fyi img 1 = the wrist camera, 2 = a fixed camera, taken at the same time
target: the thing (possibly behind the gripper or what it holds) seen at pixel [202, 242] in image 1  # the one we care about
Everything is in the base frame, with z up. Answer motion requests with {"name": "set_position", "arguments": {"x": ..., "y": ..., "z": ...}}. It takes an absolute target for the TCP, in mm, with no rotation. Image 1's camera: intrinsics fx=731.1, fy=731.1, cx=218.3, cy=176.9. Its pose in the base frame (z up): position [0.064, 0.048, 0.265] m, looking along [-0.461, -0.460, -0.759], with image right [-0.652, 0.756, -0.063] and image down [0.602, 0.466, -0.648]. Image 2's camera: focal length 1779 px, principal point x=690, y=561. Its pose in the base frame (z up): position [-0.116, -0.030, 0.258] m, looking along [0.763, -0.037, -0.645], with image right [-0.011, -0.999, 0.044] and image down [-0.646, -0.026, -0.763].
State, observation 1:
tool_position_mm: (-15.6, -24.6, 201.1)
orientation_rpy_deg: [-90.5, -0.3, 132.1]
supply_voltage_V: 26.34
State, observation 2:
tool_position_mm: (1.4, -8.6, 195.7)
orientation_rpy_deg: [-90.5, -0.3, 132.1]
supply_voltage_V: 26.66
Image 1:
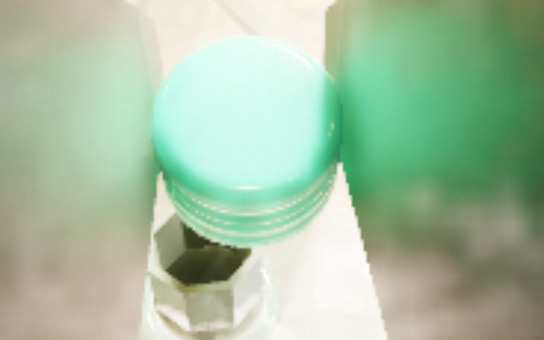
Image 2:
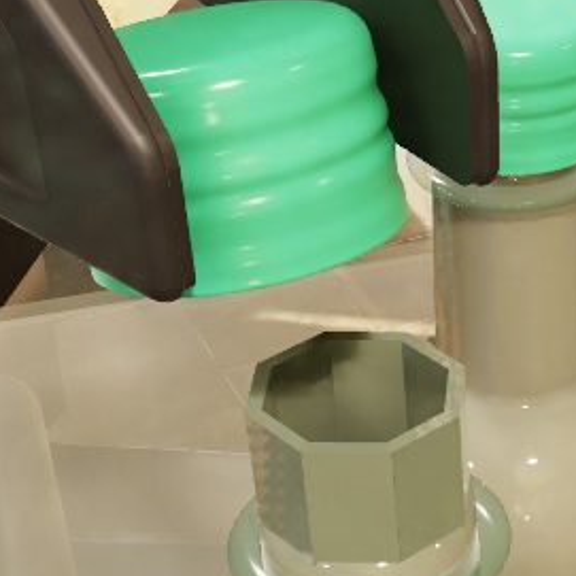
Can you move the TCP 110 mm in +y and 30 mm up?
{"name": "set_position", "arguments": {"x": 1.4, "y": 101.4, "z": 225.7}}
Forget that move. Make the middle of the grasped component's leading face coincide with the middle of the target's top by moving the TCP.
{"name": "set_position", "arguments": {"x": 7.2, "y": -14.7, "z": 177.3}}
